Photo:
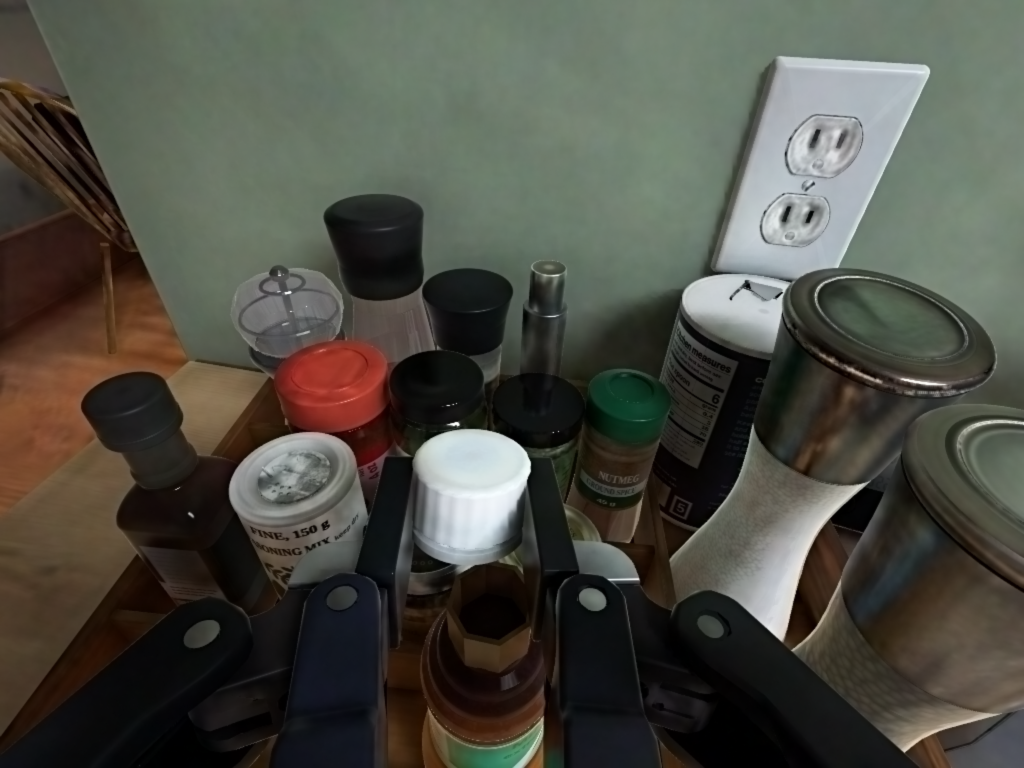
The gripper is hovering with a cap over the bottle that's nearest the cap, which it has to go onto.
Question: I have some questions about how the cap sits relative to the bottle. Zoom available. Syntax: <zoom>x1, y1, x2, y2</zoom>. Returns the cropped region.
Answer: <zoom>330, 410, 620, 700</zoom>
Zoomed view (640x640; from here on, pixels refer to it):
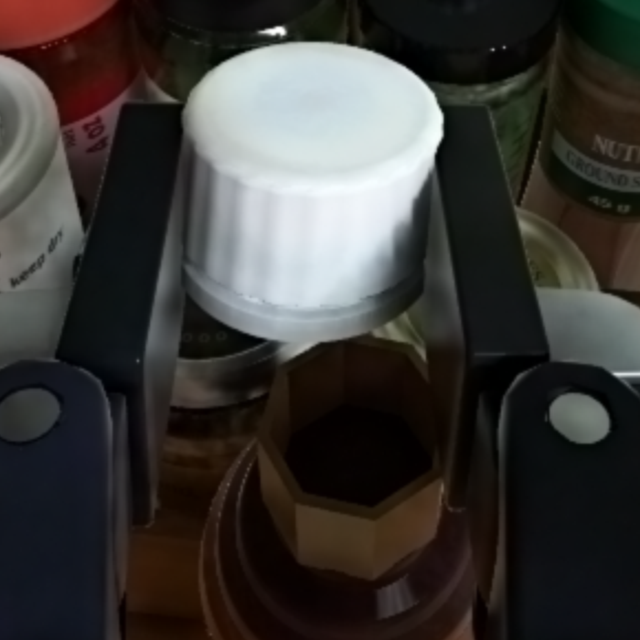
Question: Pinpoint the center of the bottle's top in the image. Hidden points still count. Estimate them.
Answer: (356, 417)
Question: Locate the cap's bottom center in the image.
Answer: (306, 244)
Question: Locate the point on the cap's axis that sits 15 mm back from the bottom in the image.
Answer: (312, 137)
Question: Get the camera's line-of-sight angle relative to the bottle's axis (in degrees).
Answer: 28.1°
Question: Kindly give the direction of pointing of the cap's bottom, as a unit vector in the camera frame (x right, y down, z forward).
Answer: [-0.08, 0.90, 0.44]
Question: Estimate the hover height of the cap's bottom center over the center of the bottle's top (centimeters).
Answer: 2.51 cm
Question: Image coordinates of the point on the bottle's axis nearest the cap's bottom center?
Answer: (358, 300)
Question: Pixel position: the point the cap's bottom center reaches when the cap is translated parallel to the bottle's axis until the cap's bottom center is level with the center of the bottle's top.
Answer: (310, 363)
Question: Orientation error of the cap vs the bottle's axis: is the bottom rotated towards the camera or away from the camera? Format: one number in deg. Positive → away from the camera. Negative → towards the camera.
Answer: -12.8
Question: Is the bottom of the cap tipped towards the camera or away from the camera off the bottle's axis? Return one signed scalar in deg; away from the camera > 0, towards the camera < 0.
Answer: -12.8
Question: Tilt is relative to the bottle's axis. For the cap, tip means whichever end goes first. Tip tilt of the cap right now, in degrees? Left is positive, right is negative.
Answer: +3.3°
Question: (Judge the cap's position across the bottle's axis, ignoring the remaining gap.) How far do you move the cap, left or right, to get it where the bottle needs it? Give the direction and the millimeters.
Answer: 5.8 mm right
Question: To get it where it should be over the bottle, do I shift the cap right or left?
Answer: right
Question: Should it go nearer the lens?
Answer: Yes
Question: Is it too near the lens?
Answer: No
